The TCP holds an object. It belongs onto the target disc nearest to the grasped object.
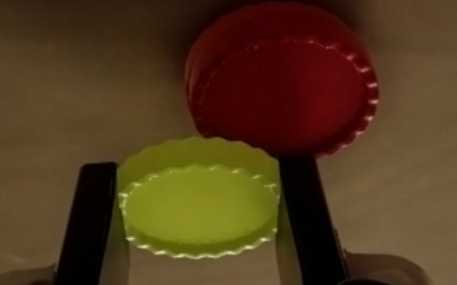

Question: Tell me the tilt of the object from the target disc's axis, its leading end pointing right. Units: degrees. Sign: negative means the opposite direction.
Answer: -1
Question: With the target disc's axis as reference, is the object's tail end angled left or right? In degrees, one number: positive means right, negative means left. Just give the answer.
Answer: +1
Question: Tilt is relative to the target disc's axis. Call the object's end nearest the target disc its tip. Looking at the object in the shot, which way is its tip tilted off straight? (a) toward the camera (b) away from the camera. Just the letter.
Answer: a
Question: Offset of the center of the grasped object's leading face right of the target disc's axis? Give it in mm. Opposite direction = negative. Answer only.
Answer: -15.4
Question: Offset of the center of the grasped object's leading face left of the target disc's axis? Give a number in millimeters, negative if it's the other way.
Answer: +15.4
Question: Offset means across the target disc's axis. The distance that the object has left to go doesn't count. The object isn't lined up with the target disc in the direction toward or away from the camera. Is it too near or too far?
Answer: Too far
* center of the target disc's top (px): [284, 107]
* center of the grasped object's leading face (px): [199, 188]
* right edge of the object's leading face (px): [288, 182]
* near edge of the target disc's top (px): [285, 33]
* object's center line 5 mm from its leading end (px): [200, 211]
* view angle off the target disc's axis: 46°
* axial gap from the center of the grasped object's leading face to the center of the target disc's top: 5.0 mm
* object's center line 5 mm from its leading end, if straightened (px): [199, 210]
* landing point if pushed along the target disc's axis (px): [199, 166]
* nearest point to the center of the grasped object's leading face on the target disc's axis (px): [286, 129]
